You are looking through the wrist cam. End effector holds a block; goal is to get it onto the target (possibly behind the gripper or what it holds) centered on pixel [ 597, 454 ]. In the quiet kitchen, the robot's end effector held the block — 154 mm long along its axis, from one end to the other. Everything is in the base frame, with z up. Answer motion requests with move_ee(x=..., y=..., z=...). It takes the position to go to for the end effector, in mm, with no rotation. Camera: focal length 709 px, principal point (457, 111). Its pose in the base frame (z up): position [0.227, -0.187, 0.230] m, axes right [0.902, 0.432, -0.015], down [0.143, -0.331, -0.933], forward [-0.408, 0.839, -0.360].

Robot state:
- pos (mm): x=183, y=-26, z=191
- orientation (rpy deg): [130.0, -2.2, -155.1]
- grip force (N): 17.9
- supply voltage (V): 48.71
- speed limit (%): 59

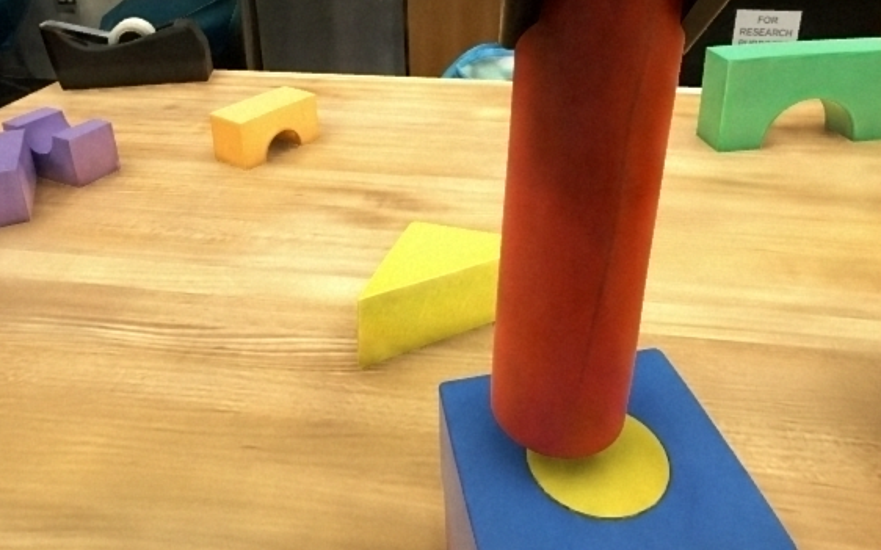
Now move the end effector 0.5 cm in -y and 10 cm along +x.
move_ee(x=283, y=-31, z=191)
